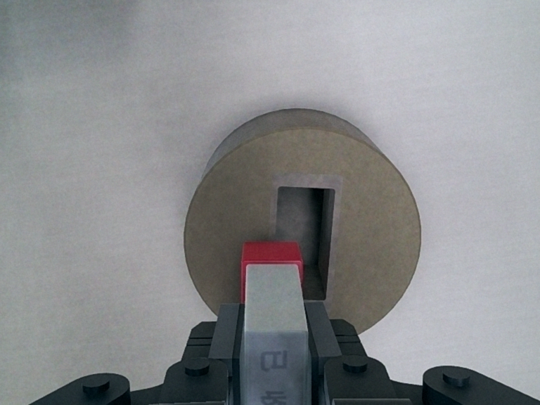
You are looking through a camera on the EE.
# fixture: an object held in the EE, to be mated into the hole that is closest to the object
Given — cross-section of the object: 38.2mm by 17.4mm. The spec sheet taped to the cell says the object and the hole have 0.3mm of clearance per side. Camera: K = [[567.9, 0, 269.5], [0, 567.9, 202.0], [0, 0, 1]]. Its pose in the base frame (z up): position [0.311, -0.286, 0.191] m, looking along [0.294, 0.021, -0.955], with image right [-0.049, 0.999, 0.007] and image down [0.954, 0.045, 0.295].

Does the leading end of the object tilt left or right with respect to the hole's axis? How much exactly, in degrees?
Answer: 1 degree left
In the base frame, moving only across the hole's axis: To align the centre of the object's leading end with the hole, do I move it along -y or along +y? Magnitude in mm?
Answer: 10 mm +y
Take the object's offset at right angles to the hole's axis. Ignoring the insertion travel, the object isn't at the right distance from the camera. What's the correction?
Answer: Bring it closer to the camera.
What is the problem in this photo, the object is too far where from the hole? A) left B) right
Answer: A
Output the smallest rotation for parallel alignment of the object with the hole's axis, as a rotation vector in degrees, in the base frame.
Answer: [0, 7, 0]
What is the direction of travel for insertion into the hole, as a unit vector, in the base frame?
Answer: [0.00, 0.00, -1.00]
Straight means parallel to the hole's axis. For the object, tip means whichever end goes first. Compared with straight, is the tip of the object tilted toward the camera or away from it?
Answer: The tip is tilted 7° away from the camera.
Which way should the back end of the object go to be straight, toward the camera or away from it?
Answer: Away from the camera, by 7°.
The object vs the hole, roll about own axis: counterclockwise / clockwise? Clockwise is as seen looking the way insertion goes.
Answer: counterclockwise
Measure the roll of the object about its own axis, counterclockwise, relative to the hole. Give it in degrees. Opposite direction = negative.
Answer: 2
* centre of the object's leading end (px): [270, 298]
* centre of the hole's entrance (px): [302, 245]
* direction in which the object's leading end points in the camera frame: [-0.02, -0.18, 0.98]
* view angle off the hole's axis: 22 degrees
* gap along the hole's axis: 4 mm
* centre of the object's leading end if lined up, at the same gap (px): [303, 250]
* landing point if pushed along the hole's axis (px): [270, 292]
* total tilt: 7 degrees
